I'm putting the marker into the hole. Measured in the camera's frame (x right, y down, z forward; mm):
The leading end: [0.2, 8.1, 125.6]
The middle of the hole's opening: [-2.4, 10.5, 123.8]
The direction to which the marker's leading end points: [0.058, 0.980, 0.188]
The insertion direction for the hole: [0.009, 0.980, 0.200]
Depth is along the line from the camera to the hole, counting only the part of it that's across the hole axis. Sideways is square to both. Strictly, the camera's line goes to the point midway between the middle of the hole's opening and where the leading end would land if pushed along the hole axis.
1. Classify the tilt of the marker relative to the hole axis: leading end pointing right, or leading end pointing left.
Right
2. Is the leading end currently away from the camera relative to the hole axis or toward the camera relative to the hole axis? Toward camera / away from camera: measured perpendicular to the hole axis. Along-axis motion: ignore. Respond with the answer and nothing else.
Away
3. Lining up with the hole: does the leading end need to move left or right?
Left
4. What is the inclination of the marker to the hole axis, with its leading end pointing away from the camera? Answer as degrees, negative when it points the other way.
-1
